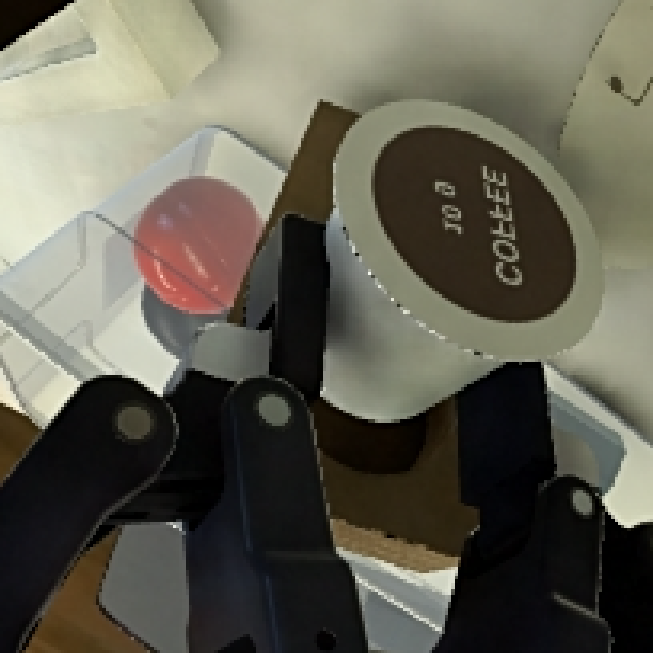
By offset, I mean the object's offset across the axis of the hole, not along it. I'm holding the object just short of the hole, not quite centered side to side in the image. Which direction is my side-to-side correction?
Rightward.
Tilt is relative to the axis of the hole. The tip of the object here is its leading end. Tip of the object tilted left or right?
Left
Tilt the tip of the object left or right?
Right
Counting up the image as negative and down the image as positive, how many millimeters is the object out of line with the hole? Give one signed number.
-2.5 mm
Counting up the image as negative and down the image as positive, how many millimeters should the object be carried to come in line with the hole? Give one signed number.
+2.5 mm
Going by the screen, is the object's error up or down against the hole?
The error is up on the screen.
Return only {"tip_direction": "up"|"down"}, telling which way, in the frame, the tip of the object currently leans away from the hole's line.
{"tip_direction": "down"}
